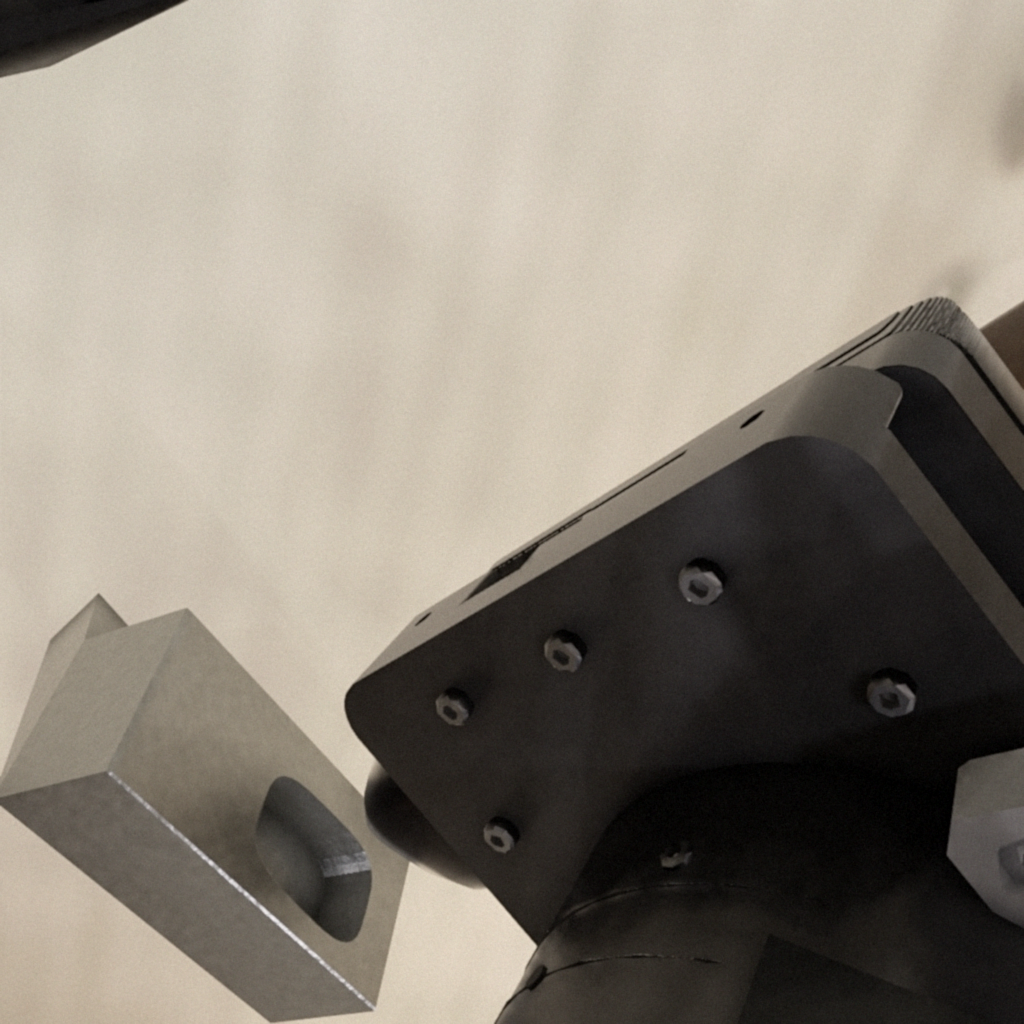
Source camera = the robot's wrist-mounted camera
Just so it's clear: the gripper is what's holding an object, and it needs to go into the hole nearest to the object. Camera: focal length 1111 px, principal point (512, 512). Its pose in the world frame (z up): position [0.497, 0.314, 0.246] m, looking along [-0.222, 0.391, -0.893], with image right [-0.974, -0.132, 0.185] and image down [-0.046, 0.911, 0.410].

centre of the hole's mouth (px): (317, 858)
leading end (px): (411, 831)
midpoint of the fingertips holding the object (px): (996, 497)
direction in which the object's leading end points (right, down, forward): [-0.66, 0.50, 0.57]
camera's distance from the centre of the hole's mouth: 26.2 cm
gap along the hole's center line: 13.7 mm
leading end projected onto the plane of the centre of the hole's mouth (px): (362, 841)

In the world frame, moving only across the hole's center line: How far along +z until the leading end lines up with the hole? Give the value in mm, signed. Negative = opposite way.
13.0

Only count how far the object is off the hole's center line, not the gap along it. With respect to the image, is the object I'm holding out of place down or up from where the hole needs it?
up

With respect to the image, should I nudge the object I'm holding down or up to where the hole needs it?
down

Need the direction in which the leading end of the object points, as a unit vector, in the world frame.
[0.49, 0.76, -0.42]

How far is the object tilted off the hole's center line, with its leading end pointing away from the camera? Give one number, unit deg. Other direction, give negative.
17

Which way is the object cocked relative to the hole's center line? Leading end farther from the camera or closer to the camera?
farther

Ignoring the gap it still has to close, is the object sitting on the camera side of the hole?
No

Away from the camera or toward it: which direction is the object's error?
Away from the camera.

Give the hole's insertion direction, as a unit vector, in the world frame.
[0.75, 0.52, -0.40]
